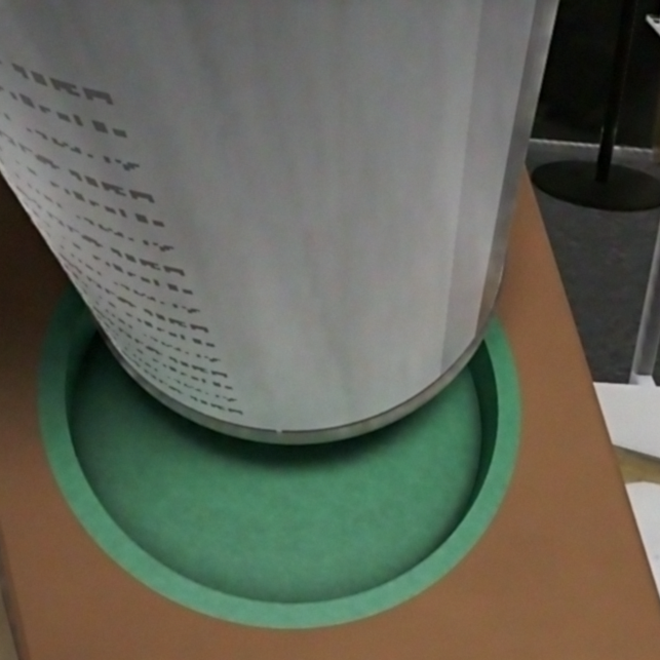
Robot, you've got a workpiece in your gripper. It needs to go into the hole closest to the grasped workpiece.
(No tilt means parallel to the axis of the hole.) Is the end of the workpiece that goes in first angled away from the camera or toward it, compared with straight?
away
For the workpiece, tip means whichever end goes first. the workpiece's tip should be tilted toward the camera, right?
yes
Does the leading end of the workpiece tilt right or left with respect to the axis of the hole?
Right
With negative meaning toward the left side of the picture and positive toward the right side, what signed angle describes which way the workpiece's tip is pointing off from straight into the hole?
+9.0°
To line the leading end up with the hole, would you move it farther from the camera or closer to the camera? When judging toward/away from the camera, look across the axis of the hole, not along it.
Closer
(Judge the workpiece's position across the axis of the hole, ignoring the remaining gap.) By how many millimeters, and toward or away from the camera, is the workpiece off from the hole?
22.2 mm away from the camera.
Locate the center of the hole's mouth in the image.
(292, 393)
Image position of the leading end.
(296, 241)
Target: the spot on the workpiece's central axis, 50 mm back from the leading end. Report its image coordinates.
(260, 45)
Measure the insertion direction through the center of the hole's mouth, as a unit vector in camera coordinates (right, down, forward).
[-0.26, 0.24, 0.94]
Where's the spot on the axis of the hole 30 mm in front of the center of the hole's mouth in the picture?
(310, 316)
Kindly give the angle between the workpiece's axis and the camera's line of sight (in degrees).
26.3°
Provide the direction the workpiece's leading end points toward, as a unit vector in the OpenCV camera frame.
[-0.10, 0.21, 0.97]
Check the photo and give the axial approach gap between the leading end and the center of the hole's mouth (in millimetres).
7.5 mm
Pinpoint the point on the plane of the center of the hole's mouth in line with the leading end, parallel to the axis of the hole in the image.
(292, 263)
